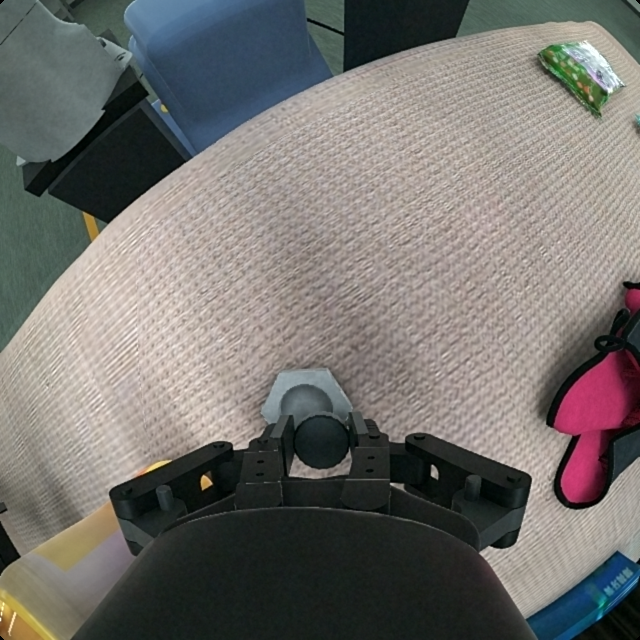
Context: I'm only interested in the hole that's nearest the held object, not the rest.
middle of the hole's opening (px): [305, 411]
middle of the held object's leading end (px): [322, 437]
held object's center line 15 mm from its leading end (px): [321, 443]
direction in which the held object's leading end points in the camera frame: [0.03, 0.17, 0.99]

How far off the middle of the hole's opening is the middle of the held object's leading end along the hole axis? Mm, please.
Hard to tell when looking along the axis: roughly 10 to 30 mm. A look from the side would help.
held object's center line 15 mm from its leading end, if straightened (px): [321, 446]
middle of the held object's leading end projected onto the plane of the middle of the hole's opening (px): [323, 429]
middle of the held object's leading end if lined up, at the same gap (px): [303, 418]

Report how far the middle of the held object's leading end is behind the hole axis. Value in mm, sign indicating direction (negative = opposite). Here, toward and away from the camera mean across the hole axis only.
+8.9

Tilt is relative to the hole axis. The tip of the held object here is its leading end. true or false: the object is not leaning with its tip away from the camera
false

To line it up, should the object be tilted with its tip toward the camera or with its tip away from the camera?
Tilt it 7° with its tip toward the camera.
